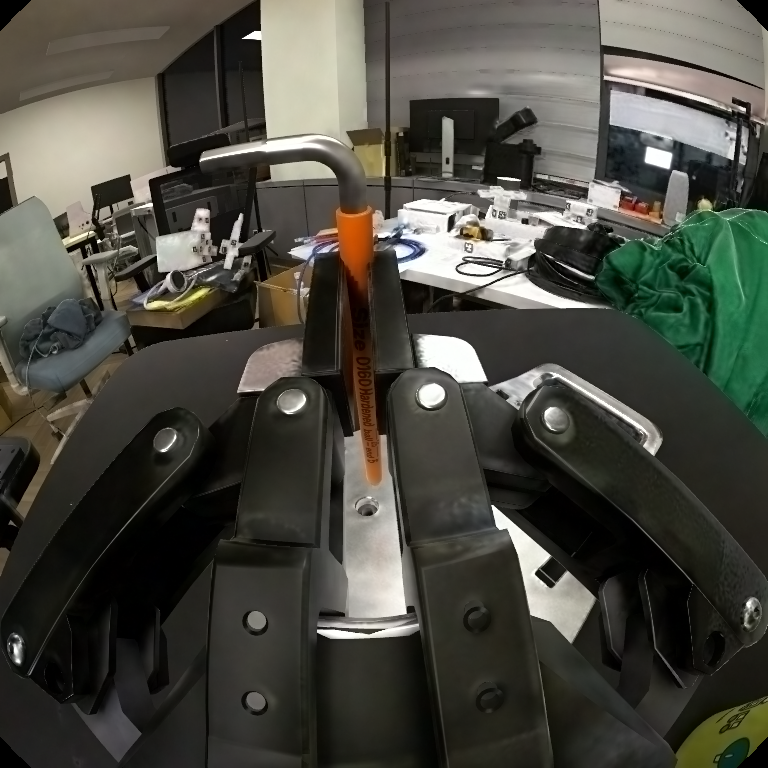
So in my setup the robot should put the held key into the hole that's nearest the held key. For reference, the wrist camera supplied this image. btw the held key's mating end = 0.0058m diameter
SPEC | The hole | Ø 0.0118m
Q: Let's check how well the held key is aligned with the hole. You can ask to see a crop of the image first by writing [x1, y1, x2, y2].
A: [340, 430, 440, 530]
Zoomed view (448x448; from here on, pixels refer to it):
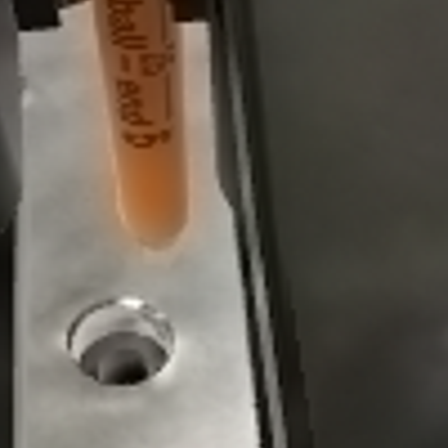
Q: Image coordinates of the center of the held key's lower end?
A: (159, 250)
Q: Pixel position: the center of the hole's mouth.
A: (120, 341)
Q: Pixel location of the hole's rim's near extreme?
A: (123, 382)
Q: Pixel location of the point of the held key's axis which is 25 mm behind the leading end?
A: (149, 154)
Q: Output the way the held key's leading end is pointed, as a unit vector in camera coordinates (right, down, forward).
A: [0.02, 0.63, 0.78]
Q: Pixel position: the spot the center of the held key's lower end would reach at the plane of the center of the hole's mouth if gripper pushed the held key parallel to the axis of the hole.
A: (164, 327)
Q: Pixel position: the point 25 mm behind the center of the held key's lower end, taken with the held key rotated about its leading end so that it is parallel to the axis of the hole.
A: (148, 104)
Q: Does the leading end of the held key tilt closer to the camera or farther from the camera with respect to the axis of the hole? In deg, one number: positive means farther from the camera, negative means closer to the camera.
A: 14
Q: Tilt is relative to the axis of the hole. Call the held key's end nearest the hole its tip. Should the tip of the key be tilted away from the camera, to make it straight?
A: No
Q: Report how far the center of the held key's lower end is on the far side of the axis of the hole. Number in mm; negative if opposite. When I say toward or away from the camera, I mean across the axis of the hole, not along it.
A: 1.5
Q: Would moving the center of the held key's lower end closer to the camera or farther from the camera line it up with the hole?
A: closer
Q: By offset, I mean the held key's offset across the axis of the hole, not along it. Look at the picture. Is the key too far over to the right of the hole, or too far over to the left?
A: right
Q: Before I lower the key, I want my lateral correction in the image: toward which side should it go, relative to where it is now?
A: The left.
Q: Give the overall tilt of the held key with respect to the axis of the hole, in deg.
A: 14
